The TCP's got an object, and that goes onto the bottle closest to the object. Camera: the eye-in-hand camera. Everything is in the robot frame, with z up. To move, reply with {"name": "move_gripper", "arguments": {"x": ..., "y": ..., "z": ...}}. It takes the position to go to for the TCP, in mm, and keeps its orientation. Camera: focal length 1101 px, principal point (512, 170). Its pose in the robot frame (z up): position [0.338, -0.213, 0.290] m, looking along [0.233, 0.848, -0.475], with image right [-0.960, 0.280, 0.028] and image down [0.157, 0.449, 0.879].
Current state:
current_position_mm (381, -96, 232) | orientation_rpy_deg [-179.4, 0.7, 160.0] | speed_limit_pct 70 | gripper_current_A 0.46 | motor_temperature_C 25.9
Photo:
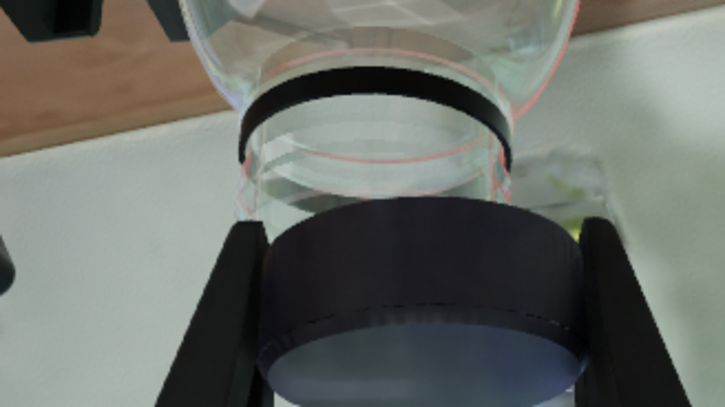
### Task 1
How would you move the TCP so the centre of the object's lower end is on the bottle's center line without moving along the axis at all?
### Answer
{"name": "move_gripper", "arguments": {"x": 393, "y": -85, "z": 232}}
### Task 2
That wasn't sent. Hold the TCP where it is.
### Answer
{"name": "move_gripper", "arguments": {"x": 381, "y": -96, "z": 232}}
